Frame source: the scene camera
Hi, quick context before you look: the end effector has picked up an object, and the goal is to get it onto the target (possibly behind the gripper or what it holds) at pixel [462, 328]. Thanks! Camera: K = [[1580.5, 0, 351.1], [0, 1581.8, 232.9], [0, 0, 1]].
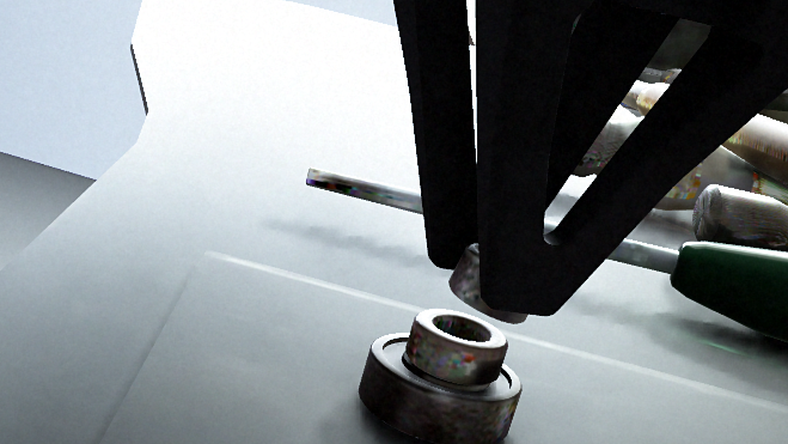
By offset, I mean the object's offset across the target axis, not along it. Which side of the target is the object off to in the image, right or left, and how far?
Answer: Right, 3 mm

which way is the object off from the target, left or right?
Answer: right

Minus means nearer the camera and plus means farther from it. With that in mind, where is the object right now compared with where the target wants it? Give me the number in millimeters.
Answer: -10 mm

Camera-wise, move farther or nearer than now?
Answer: Farther

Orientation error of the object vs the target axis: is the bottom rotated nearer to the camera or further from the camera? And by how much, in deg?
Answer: Nearer, 5°

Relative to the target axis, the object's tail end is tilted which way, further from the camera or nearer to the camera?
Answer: Further

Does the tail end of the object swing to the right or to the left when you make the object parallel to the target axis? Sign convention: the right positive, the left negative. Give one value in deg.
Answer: -10

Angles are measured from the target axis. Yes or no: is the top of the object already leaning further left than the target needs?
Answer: no

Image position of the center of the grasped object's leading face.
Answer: (484, 304)

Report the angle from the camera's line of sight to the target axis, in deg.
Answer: 71°

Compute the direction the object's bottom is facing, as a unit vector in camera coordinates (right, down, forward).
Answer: [-0.43, 0.88, 0.22]

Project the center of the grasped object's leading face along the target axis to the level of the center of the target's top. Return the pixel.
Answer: (471, 350)

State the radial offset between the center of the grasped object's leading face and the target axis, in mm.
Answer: 11 mm
